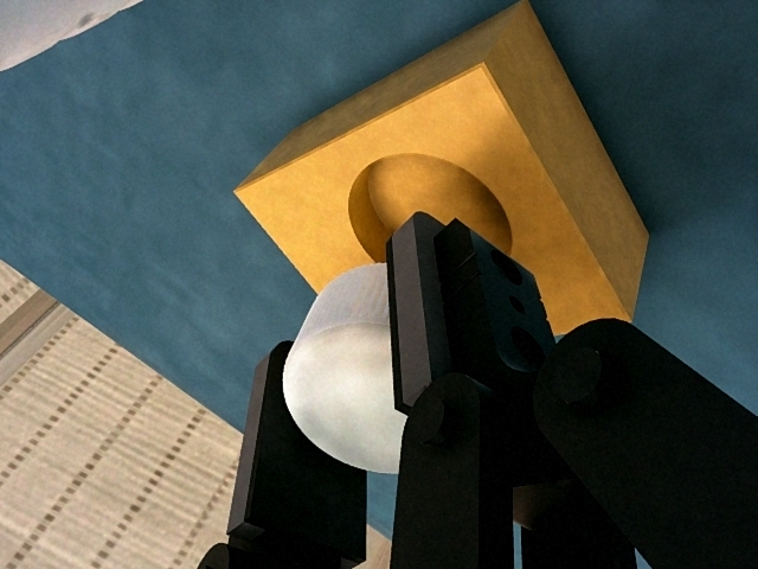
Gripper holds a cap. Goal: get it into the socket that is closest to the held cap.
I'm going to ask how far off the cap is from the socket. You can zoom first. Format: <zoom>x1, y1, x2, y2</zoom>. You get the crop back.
<zoom>288, 20, 758, 490</zoom>
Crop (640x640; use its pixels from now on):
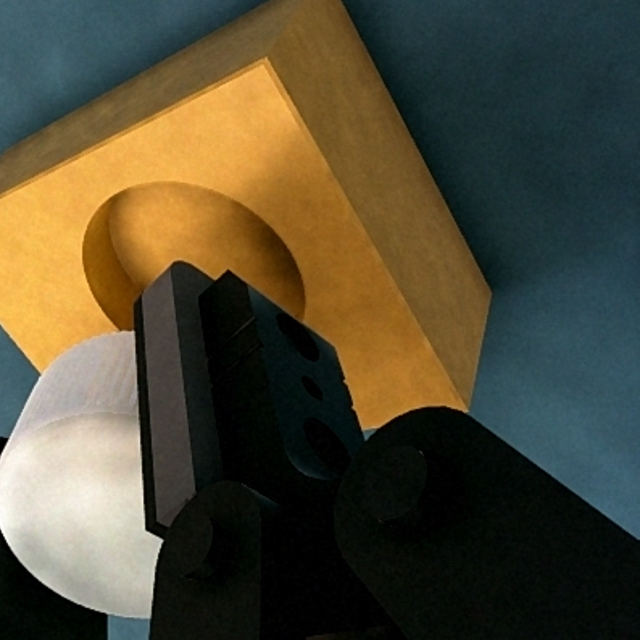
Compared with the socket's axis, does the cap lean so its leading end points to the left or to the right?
Left
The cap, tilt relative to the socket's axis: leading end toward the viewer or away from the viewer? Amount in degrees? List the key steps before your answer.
If it were straight, the cap would be seen about 53° from end-on
It's seen about 37° from end-on
Its rear end leans 53 - 37 = 16° toward the viewer, so its leading end points away from the viewer
Answer: 16 degrees away
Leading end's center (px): x=146, y=436
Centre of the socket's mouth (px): x=189, y=285
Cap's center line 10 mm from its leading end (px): x=133, y=483
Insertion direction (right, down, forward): [0.39, -0.65, 0.65]
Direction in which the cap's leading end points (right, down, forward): [0.19, -0.50, 0.84]
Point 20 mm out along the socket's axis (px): x=140, y=369
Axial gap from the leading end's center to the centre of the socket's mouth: 30.2 mm
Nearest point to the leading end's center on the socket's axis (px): x=112, y=418
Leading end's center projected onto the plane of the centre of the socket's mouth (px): x=218, y=300
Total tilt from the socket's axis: 18 degrees
